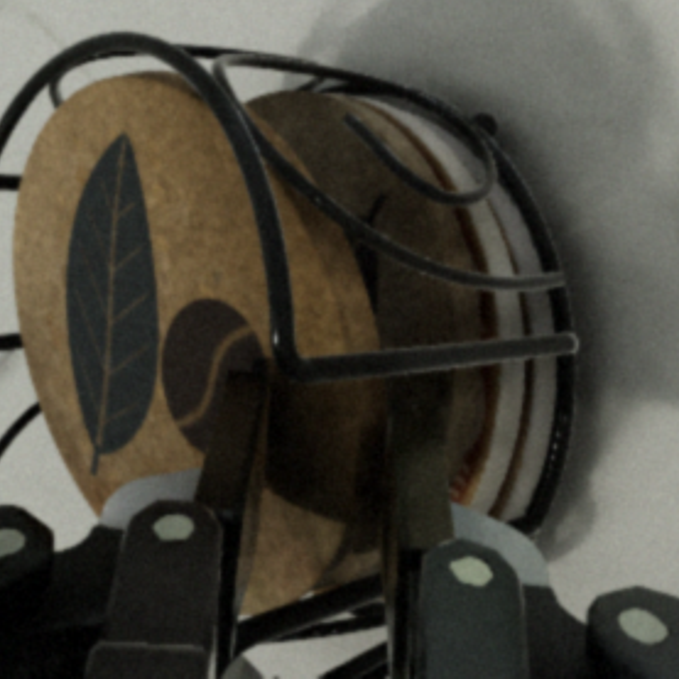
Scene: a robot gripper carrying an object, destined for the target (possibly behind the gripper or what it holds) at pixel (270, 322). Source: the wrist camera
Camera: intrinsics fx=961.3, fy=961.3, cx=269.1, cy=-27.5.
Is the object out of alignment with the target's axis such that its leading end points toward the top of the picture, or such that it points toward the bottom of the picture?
Up

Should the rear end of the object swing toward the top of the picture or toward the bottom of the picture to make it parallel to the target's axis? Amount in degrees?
Up, 16 deg

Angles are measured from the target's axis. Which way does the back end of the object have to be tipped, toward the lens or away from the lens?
Away from the lens

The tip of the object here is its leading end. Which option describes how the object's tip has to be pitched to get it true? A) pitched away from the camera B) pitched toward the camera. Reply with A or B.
B

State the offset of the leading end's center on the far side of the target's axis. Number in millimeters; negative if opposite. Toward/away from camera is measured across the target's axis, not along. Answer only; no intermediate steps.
-4.3
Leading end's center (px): (184, 322)
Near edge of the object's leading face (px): (376, 311)
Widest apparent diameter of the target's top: 500 px
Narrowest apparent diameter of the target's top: 314 px
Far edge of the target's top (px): (138, 327)
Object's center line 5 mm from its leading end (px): (164, 331)
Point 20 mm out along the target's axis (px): (196, 325)
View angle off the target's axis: 48 deg
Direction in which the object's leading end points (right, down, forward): [0.69, -0.07, 0.72]
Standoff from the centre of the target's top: 26.1 mm
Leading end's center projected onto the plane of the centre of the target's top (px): (284, 318)
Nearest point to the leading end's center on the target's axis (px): (171, 326)
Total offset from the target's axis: 4.4 mm
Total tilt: 17 deg
